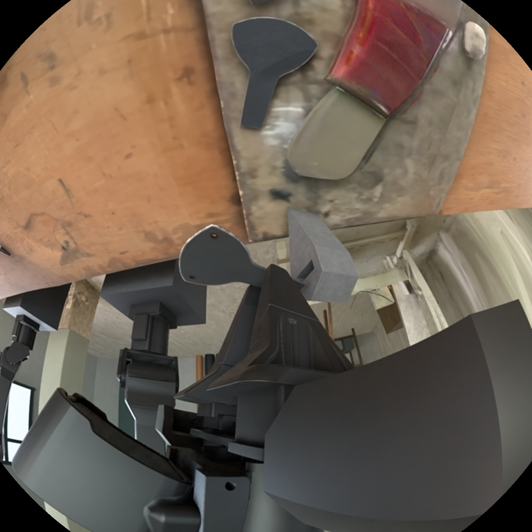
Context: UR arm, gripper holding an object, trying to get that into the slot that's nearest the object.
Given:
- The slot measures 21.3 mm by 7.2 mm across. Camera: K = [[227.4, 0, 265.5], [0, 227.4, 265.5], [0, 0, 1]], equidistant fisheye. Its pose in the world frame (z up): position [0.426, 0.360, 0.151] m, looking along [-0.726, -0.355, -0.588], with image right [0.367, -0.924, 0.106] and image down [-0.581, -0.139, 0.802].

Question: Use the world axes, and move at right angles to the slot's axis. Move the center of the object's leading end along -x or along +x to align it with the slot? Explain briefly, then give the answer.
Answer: Move down in the image ≈ -10.7 mm, along [-0.59, 0.00, 0.81]
Move farther from the camera ≈ 4.5 mm, along [-0.81, 0.00, -0.59]
x: -10.7 × -0.59 + 4.5 × -0.81 = 2.7 mm
Final answer: +x

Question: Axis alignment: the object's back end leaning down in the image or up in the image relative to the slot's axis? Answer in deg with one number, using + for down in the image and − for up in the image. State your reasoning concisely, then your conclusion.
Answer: Leading end at (299, 289)
50 mm back along its center line: (222, 265)
If it were straight, that would be at (218, 280)
The difference has a component of 15.3 px up in the image
At about 1.87 px/mm, that's 15.3 / 1.87 = 8.2 mm
Its back end leans asin(8.2 / 50) = 9° that way, so its leading end points down in the image
Final answer: -9

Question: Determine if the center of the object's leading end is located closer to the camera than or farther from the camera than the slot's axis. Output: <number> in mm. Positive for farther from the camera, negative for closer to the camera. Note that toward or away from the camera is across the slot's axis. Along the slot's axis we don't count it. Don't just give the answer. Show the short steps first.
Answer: Leading end at (299, 289), slot at (304, 273)
Gap along the axis ≈ 5.0 mm
Pushed straight in, it lands at (306, 290)
Its miss has a component of 3.6 px closer to the camera
Scale that way ≈ 0.81 px/mm
Offset = 3.6 / 0.81 = 4.4 mm
Final answer: -4.4

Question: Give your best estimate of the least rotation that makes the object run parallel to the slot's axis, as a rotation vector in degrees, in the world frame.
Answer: [6, 0, 8]

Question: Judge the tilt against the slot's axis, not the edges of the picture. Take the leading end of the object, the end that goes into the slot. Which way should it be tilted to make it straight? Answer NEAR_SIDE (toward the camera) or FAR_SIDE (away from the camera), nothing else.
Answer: NEAR_SIDE

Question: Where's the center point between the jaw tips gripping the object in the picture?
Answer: (266, 279)

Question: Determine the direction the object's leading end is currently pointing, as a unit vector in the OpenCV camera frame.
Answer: [0.87, 0.30, 0.40]
